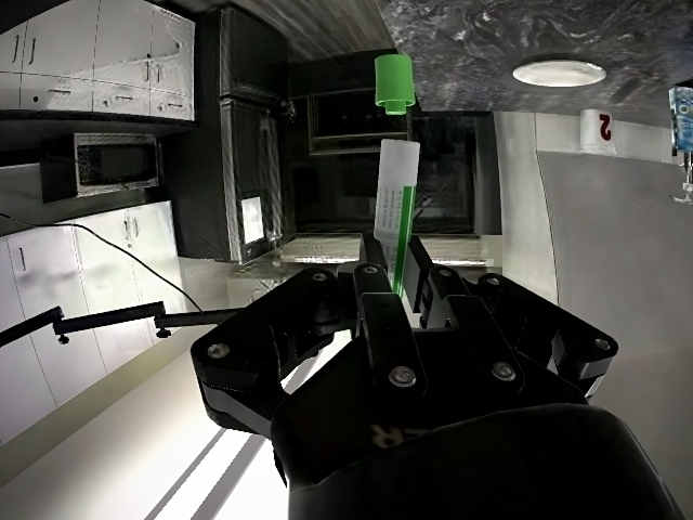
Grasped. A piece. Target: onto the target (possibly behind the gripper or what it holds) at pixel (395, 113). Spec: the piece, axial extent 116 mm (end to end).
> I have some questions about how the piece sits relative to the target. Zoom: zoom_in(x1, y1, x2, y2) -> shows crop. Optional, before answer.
zoom_in(330, 100, 460, 230)
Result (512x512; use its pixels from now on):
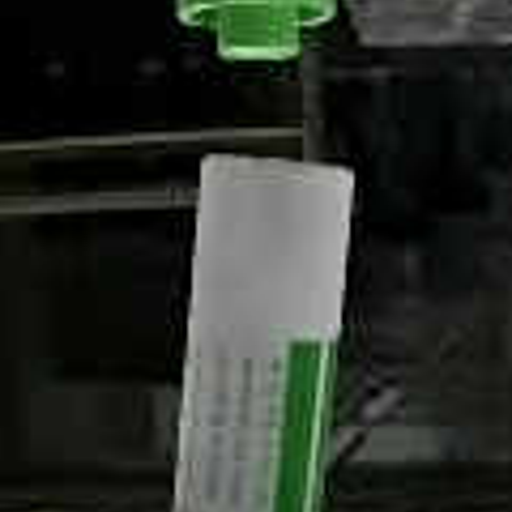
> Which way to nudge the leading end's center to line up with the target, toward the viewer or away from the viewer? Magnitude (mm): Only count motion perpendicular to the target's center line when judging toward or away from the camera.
Hard to tell from this view: somewhere between 2.0 mm away and 16.0 mm away. A closer look or another angle would help.
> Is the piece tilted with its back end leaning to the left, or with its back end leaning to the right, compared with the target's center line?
Left
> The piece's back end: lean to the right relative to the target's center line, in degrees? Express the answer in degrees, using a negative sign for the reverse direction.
-7
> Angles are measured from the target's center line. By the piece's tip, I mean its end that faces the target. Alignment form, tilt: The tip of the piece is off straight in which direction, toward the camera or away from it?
The tip is off straight by 6° toward the camera.
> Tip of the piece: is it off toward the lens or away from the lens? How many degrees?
Toward the lens, 6°
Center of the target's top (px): (258, 54)
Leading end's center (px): (278, 161)
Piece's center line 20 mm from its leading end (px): (263, 336)
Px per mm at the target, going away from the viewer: 1.4
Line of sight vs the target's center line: 81°
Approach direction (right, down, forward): [-0.04, -0.97, -0.24]
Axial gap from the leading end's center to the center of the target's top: 13.8 mm
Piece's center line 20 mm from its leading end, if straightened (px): (284, 338)
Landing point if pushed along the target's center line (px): (272, 40)
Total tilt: 9°
